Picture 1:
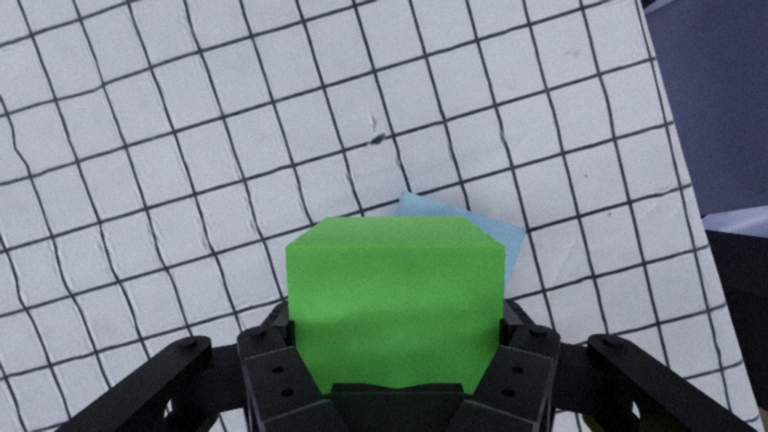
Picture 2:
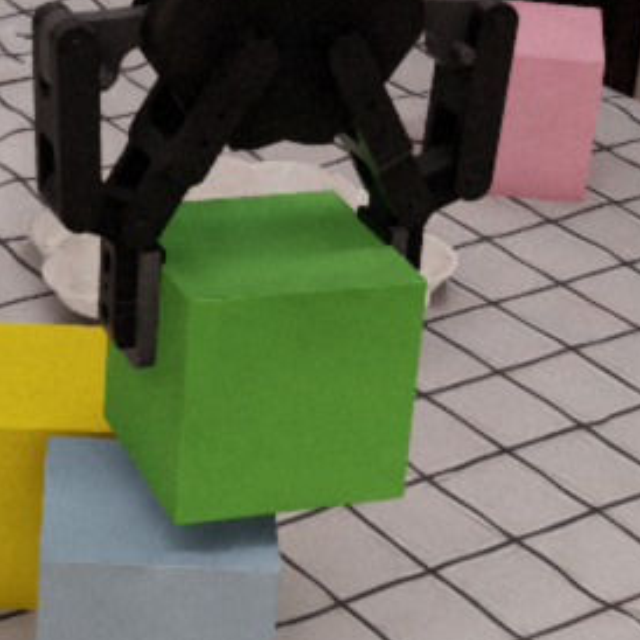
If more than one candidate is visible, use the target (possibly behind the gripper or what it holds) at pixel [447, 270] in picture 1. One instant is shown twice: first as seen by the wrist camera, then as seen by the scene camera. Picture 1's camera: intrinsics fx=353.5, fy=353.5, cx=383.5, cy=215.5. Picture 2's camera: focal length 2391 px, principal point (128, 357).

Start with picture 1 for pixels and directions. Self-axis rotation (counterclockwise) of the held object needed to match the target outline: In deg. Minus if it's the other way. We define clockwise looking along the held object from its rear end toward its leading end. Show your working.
Across its leading end, its midline runs from (328, 281) to (462, 280)
Matched to the target, that would run from (330, 261) to (458, 300)
So it's rolled about 18° counterclockwise
So: -18

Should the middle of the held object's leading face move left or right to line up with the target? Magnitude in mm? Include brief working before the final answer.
Leading end at (395, 281), target at (447, 270)
Gap along the axis ≈ 8.6 mm
Pushed straight on, it lands at (394, 276)
Its miss has a component of 52.5 px left
Scale that way ≈ 1.8 px/mm
Offset = 52.5 / 1.8 = 29.2 mm
So: 29.2 mm right

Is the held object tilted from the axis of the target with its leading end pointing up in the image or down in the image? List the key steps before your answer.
Leading end at (395, 281)
50 mm back along its center line: (395, 321)
If it were straight, that would be at (397, 314)
The difference has a component of 6.5 px down in the image
At about 2.48 px/mm, that's 6.5 / 2.48 = 2.6 mm
Its rear end leans asin(2.6 / 50) = 3° that way, so its leading end points up in the image
So: Up

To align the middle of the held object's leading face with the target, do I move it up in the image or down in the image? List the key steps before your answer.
Leading end at (395, 281), target at (447, 270)
Gap along the axis ≈ 8.6 mm
Pushed straight on, it lands at (394, 276)
Its miss has a component of 6.6 px down in the image
Scale that way ≈ 1.77 px/mm
Offset = 6.6 / 1.77 = 3.7 mm
So: Up
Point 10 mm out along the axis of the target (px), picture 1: (450, 275)
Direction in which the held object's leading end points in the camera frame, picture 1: [0.03, -0.13, 0.99]
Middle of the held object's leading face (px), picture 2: (248, 457)
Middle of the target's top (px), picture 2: (159, 499)
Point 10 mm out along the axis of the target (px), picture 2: (161, 470)
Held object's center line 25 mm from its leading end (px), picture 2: (254, 383)
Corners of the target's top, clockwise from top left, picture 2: (46, 433), (270, 444), (281, 570), (37, 559)
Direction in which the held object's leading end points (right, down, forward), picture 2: [-0.05, 0.90, 0.43]
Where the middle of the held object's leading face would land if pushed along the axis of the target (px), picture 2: (246, 481)
